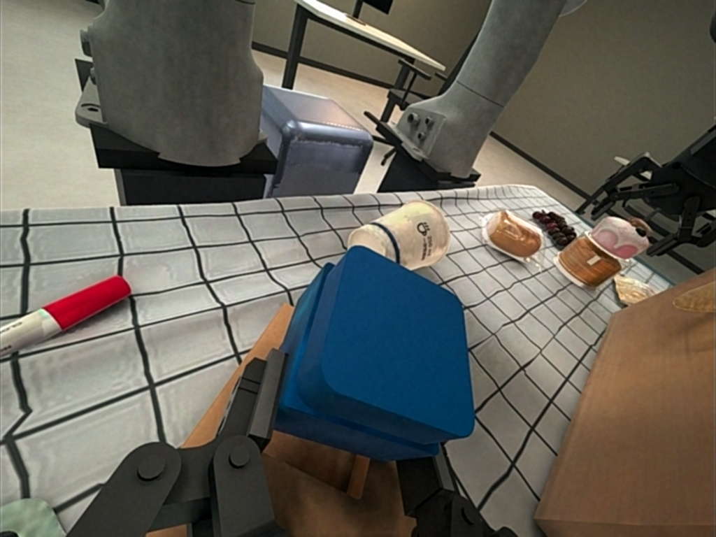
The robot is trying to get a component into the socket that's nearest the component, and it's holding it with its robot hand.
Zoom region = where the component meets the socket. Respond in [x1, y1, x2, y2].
[80, 167, 450, 537]
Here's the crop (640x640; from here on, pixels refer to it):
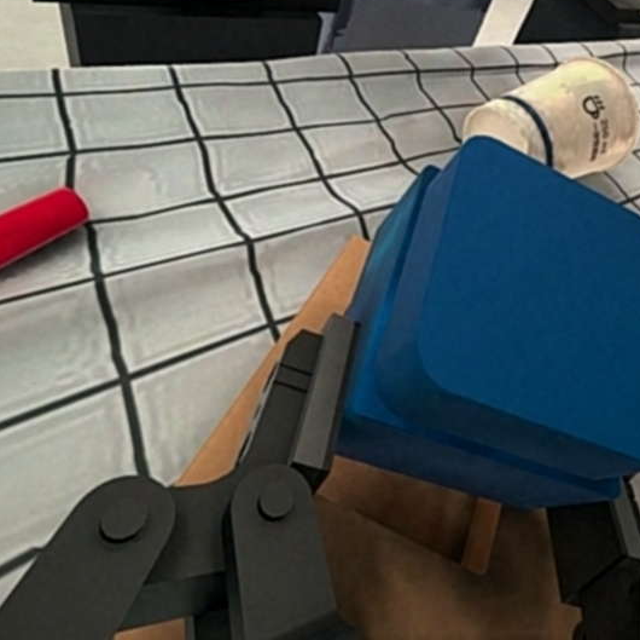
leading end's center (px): [447, 356]
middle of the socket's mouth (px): [417, 399]
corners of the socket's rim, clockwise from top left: [369, 272], [535, 356], [485, 577], [252, 460]
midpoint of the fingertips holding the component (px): [457, 390]
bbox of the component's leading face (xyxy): [299, 224, 544, 511]
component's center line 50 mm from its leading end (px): [547, 293]
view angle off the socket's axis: 27°
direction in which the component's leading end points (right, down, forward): [-0.49, 0.52, 0.70]
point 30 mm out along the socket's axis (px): [451, 353]
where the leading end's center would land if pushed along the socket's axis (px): [430, 379]
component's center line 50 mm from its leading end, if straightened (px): [519, 256]

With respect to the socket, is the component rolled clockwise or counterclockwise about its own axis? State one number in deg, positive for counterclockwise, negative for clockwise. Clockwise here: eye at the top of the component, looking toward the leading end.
12

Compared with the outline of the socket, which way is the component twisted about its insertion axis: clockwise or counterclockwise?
It's twisted counterclockwise.

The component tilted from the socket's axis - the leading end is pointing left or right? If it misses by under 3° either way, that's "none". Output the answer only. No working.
left

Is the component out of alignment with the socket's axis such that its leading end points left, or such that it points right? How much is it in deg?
left, 8°

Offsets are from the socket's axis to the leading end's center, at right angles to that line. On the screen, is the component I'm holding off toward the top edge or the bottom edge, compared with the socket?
top

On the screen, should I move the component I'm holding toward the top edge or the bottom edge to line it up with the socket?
bottom

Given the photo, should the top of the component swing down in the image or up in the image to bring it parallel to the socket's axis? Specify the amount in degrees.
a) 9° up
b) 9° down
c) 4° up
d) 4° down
a
